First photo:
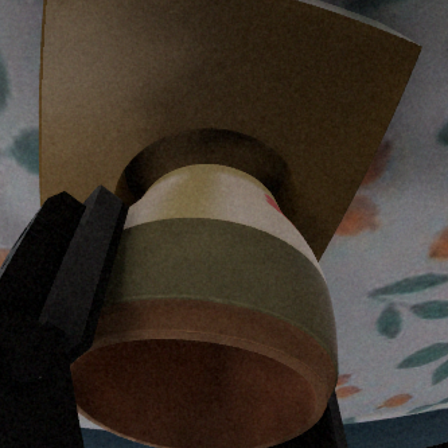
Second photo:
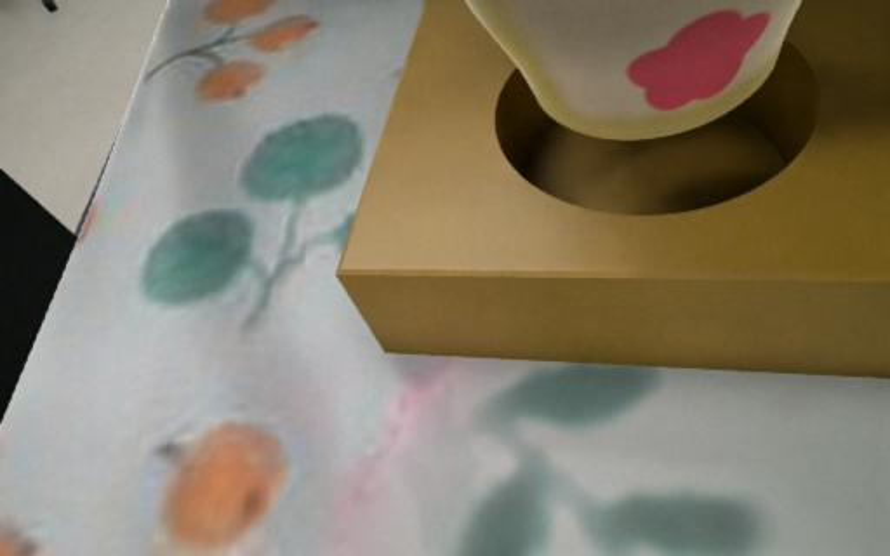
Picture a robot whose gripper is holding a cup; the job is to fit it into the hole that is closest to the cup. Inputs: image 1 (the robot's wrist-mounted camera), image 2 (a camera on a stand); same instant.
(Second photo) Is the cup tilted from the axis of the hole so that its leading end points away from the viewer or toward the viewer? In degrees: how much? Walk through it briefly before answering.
Leading end at (648, 60)
10 mm back along its center line: (644, 9)
If it were straight, that would be at (650, 8)
The difference has a component of 0.0 px away from the viewer
At about 3.65 px/mm, that's 0.0 / 3.65 = 0.0 mm
Its back end leans asin(0.0 / 10) = 0° that way
=> 0 deg

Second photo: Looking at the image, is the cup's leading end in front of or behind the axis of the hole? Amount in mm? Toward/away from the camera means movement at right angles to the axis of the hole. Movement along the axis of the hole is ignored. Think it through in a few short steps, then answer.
The second photo: leading end at (648, 60), hole at (646, 98)
The first photo: leading end at (209, 224), hole at (207, 213)
Let g be the gap along the axis, d the offset away from the second photo's camera, and s the offset to the right in the second photo
s ≈ 0.1 mm
In the second photo it looks 6.3 mm out along the axis: 0.77 g + 0.64 d = 6.3
In the first photo it looks 3.3 mm out along the axis: 0.62 g - 0.75 d + 0.22 s = 3.3
Solving: g = 7.0 mm, d = 1.4 mm
=> Behind, 1.4 mm

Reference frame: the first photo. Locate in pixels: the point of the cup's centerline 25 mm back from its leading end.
(202, 290)

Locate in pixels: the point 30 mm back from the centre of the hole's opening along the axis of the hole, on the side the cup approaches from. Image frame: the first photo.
(210, 290)

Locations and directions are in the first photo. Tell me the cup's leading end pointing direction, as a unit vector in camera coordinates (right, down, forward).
[0.12, -0.62, 0.77]

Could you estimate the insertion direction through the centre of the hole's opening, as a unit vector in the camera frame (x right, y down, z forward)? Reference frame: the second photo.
[0.23, 0.57, 0.79]

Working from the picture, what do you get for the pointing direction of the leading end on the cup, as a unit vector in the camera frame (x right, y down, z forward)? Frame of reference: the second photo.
[0.31, 0.57, 0.76]

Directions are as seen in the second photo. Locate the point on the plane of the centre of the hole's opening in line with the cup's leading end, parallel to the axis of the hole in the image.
(647, 92)

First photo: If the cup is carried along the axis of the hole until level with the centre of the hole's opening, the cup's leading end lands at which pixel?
(208, 209)
